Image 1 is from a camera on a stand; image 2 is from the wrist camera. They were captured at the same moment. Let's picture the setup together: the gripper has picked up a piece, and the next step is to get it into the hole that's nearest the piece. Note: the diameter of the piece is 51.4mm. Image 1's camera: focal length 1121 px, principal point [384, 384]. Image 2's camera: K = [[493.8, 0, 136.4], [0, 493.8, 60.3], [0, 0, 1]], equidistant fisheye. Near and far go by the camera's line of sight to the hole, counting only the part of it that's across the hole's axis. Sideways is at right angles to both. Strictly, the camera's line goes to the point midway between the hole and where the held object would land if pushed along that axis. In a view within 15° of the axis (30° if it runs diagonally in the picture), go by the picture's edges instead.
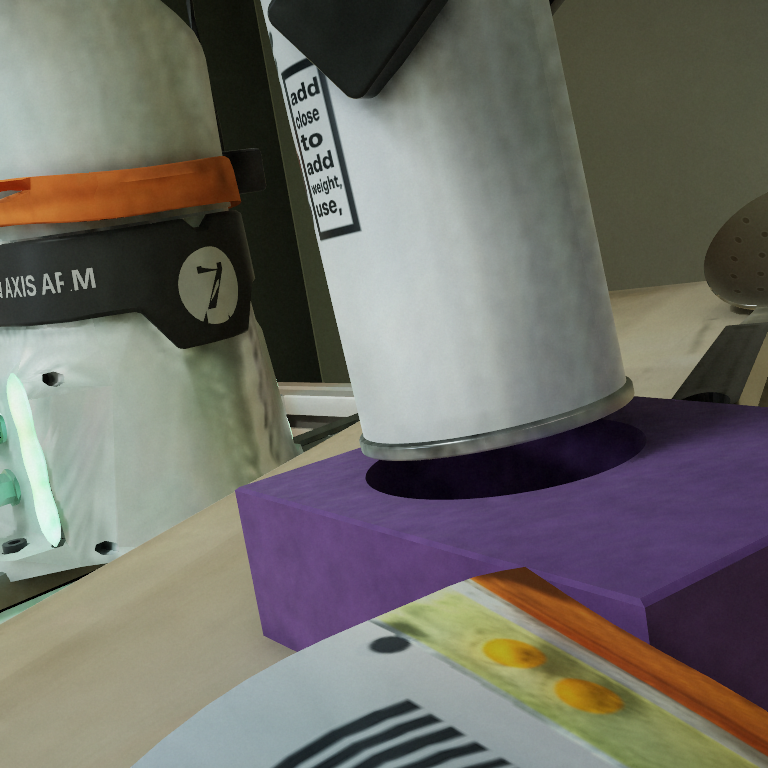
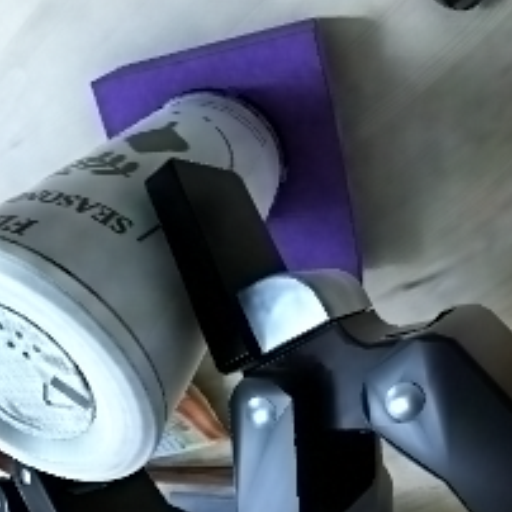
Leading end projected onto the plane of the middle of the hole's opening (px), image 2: [212, 157]
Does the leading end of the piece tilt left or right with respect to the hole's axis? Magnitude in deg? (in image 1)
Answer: 4 deg right
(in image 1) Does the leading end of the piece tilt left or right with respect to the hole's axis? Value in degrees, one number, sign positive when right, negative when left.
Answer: +4
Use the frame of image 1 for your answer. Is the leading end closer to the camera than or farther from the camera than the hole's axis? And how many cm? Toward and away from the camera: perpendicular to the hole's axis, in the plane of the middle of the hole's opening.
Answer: 0.07 cm farther
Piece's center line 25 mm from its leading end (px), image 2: [185, 192]
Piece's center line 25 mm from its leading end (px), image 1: [467, 289]
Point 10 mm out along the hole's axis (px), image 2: [206, 171]
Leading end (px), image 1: [496, 420]
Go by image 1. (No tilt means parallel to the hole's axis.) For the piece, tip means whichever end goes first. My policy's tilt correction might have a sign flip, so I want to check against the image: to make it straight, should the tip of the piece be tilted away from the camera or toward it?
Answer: The tip should be tilted away from the camera.
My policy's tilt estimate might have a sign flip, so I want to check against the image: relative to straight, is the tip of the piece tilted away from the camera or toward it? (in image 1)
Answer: The tip is tilted toward the camera.
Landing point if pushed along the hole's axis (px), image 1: [501, 453]
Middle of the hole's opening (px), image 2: [213, 159]
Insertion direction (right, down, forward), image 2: [0.36, -0.20, 0.91]
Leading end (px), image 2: [208, 164]
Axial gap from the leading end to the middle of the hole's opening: 0.65 cm
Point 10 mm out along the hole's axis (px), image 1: [495, 402]
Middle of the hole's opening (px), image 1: [503, 454]
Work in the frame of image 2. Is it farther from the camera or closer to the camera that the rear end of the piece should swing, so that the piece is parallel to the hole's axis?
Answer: Farther
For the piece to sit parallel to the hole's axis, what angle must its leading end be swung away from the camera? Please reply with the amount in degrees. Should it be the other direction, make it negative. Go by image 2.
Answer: -2
